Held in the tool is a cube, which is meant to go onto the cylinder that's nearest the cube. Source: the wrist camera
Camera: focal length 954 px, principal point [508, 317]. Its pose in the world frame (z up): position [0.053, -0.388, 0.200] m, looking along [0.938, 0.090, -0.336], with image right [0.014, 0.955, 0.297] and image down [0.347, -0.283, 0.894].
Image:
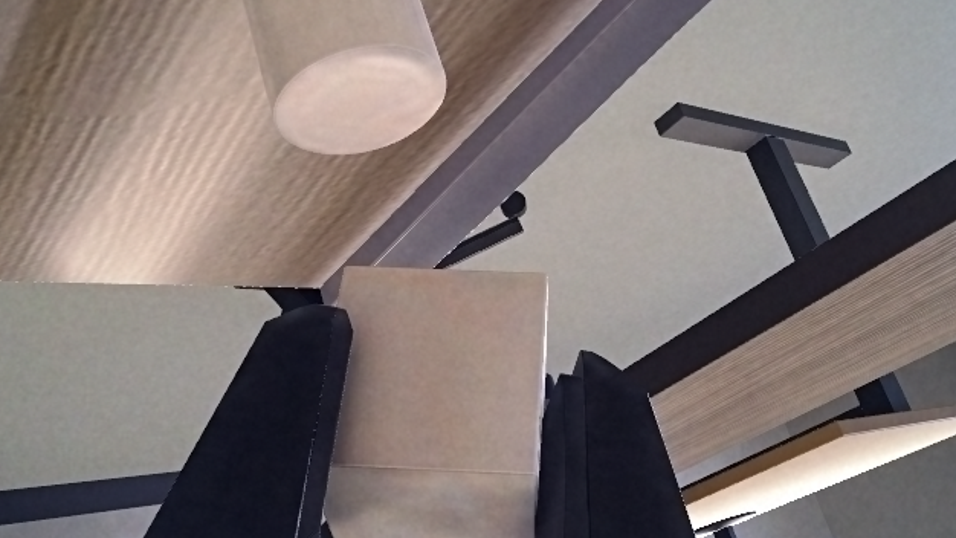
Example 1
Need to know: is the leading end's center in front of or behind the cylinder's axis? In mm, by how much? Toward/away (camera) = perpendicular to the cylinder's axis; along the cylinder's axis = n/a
0 mm

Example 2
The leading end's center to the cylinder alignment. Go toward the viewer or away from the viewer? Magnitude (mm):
0 mm

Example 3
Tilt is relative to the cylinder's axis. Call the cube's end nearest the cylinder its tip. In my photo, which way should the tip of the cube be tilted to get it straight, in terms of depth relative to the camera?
Toward the camera

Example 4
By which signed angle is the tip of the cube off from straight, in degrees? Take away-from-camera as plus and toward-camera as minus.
+17°

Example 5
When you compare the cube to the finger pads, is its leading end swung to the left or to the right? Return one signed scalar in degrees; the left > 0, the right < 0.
0

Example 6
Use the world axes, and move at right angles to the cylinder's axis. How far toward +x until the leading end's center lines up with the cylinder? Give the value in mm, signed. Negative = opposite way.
1

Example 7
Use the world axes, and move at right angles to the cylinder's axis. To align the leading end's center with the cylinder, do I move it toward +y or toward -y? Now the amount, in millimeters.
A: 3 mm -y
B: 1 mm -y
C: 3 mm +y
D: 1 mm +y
A

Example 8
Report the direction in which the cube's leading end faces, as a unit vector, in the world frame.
[0.26, 0.35, -0.90]

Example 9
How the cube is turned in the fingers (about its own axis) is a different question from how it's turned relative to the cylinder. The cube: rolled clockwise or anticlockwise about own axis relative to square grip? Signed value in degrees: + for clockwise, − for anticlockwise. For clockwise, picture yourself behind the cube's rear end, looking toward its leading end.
-13

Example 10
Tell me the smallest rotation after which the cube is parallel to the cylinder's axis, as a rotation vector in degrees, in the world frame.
[-21, 15, 0]

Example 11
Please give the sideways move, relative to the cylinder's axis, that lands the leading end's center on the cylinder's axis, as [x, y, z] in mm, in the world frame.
[0.5, -3.4, 0.0]
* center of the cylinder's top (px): [362, 106]
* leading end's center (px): [451, 327]
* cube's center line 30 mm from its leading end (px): [429, 511]
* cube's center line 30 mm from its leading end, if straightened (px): [510, 517]
